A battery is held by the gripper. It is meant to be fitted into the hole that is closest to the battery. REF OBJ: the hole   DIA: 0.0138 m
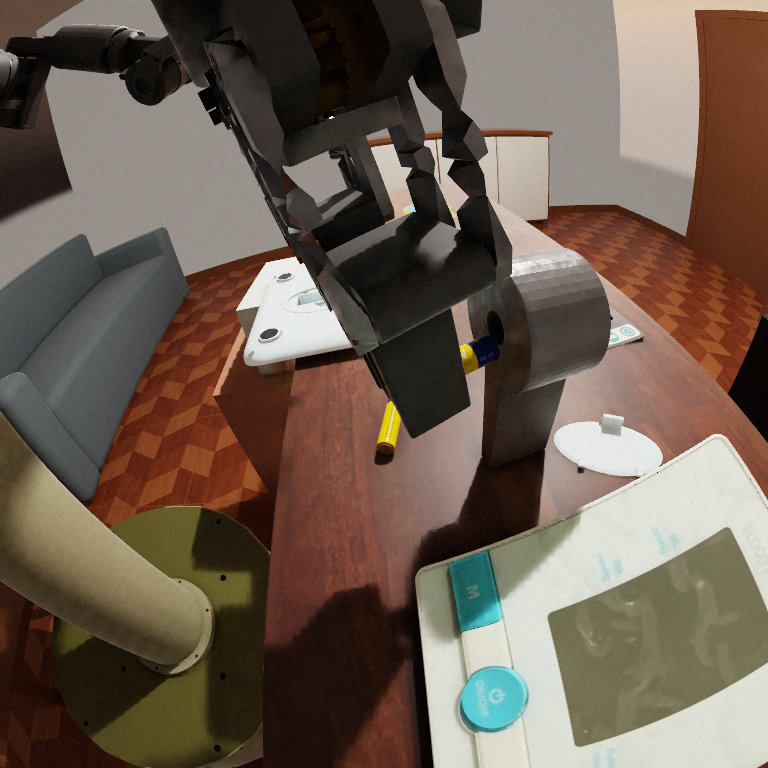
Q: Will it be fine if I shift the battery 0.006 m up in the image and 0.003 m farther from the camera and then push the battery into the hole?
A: Not yet. Tilt the battery's tail end 10° up in the image, pivoting on its leading end. Then make that move, and guide it straight in.
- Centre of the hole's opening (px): (495, 327)
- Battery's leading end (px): (495, 345)
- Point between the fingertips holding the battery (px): (418, 387)
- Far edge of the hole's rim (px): (488, 329)
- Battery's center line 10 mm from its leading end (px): (473, 355)
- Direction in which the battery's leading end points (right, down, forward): [0.90, -0.42, 0.13]
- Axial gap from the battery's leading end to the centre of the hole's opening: 0.003 m
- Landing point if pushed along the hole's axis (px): (502, 343)
